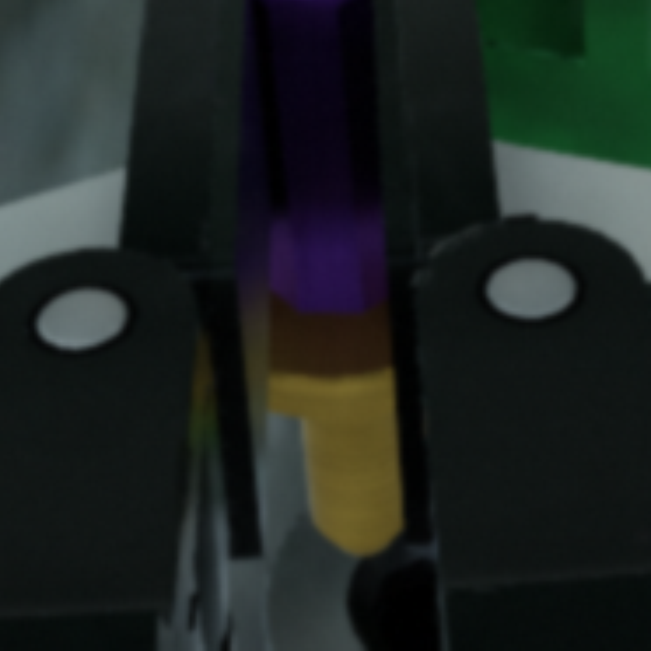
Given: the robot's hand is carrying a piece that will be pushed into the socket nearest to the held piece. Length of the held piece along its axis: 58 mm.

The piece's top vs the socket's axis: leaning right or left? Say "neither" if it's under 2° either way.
neither
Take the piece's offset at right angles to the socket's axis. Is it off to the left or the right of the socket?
left
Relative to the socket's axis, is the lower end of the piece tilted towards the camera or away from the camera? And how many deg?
towards, 10°
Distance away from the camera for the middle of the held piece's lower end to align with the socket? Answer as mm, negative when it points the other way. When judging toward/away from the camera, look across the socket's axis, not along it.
-2
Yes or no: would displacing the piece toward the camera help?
Yes
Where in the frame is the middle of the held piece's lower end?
[364, 532]
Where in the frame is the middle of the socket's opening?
[426, 597]
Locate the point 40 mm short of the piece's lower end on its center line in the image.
[327, 129]
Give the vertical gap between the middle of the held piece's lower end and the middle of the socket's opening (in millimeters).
8 mm
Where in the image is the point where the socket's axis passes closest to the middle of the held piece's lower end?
[420, 543]
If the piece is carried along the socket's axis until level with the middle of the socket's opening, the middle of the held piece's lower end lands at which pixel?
[371, 586]
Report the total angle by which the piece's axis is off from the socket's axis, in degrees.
10°
